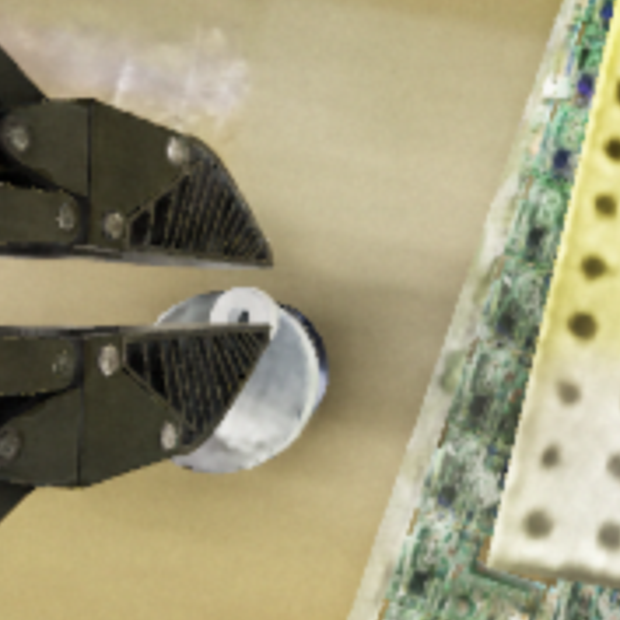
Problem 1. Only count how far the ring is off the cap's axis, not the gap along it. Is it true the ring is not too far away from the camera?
Yes
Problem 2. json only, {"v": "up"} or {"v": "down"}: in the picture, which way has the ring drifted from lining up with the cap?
{"v": "up"}
